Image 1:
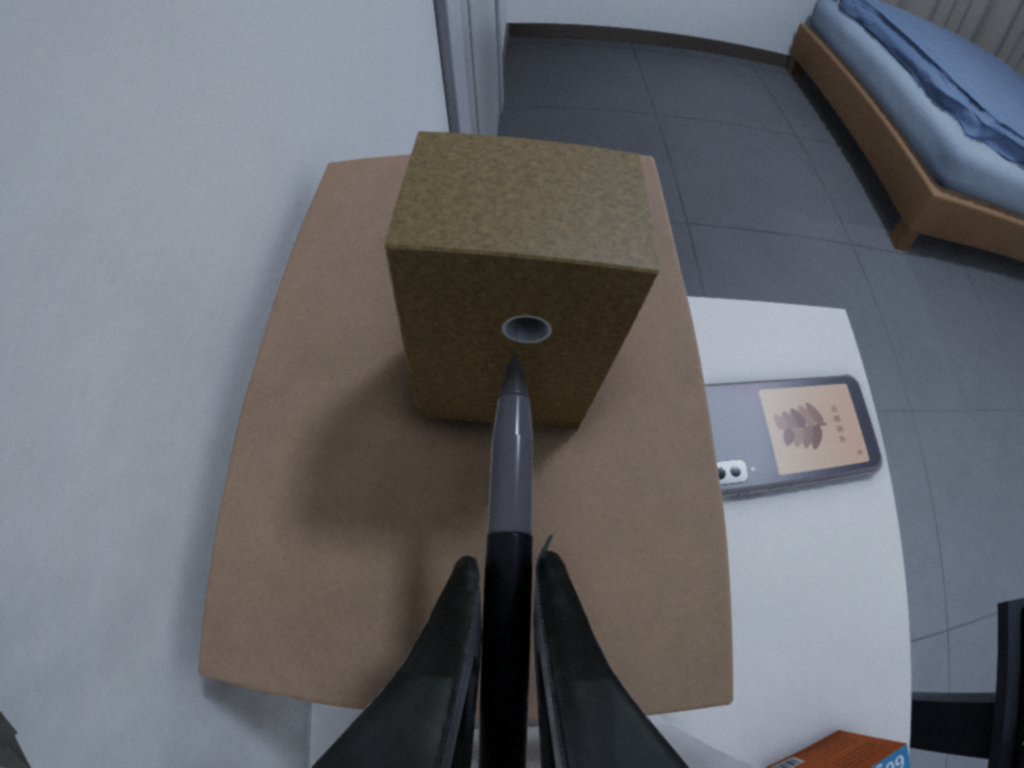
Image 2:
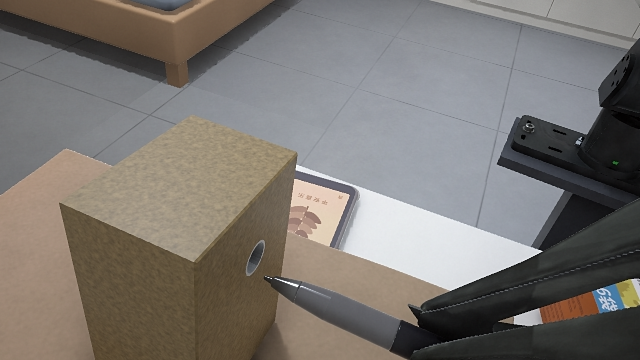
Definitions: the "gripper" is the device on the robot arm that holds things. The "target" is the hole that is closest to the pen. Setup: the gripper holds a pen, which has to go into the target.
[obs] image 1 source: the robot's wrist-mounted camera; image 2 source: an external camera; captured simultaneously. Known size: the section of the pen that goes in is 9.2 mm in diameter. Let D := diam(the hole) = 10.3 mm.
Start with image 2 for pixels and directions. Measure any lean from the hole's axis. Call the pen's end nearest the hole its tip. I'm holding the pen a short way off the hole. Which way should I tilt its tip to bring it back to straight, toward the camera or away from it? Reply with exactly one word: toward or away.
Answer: away
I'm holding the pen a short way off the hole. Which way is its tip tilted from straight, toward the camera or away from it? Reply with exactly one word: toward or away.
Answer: toward
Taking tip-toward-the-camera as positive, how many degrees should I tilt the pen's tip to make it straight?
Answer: -3 degrees
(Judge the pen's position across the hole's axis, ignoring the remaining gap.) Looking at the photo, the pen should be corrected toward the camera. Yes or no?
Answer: Yes
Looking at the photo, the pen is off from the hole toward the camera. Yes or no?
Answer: No
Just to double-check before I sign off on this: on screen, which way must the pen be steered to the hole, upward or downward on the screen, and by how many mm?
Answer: Upward, 4.3 mm
